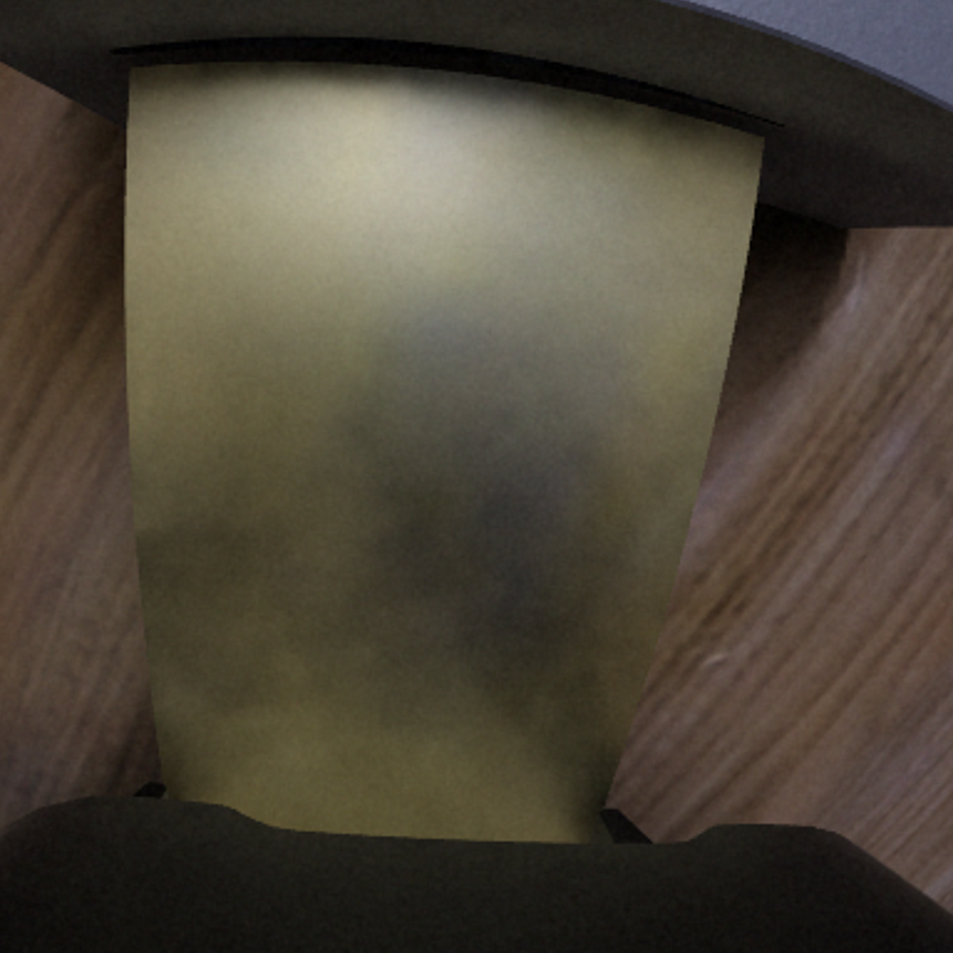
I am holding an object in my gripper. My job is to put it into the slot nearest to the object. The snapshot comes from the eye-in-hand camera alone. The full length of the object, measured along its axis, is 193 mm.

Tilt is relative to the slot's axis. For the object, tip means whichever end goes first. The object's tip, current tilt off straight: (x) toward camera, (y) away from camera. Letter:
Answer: x

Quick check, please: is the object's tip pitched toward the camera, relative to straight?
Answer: Yes

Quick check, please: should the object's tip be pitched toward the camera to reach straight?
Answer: No

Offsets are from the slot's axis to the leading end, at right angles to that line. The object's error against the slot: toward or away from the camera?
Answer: Away

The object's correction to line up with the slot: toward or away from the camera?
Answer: Toward

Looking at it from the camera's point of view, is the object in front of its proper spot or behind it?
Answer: behind
